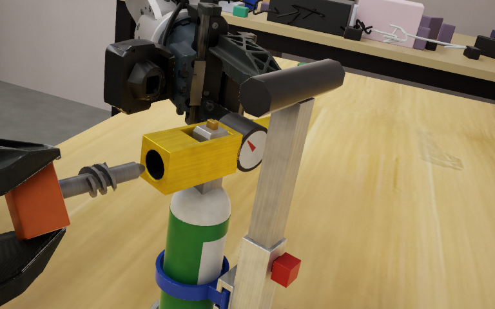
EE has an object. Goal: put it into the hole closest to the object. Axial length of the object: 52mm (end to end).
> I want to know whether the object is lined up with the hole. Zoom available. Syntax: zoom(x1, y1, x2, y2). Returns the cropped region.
zoom(50, 60, 190, 200)
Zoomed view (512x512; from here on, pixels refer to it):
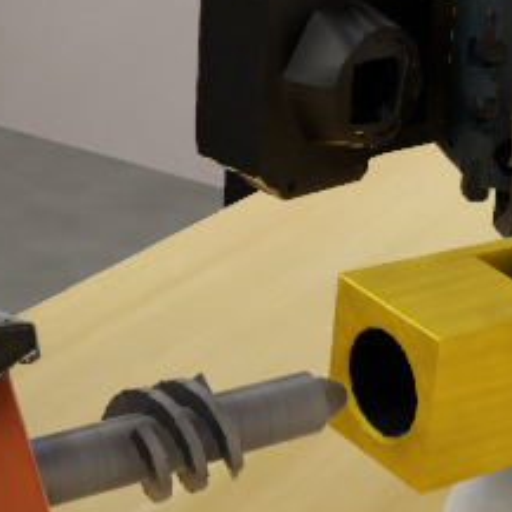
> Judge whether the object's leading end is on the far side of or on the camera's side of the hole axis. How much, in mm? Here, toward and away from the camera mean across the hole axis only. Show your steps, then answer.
Leading end at [343, 393], hole at [379, 383]
Gap along the axis ≈ 6.1 mm
Pushed straight in, it lands at [388, 381]
Its miss has a component of 9.4 px towards the camera
Scale that way ≈ 4.92 px/mm
Offset = 9.4 / 4.92 = 1.9 mm
Final answer: camera's side, 1.9 mm
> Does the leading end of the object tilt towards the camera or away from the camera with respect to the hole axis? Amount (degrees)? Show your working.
If it were straight, the object would be seen about 58° from end-on
It's seen about 59° from end-on
Its tail end leans 59 - 58 = 1° away from the camera, so its leading end points towards the camera
Final answer: towards, 1°
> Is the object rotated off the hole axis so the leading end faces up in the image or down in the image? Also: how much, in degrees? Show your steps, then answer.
Leading end at [343, 393]
30 mm back along its center line: [84, 461]
If it were straight, that would be at [87, 463]
The difference has a component of 2.2 px up in the image
At about 10.11 px/mm, that's 2.2 / 10.11 = 0.2 mm
Its tail end leans asin(0.2 / 30) = 0° that way
Final answer: 0°
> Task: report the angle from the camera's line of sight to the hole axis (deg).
57°
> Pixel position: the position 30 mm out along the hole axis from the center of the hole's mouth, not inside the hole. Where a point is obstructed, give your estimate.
[136, 449]
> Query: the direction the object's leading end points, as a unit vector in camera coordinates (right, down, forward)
[0.70, -0.21, 0.68]
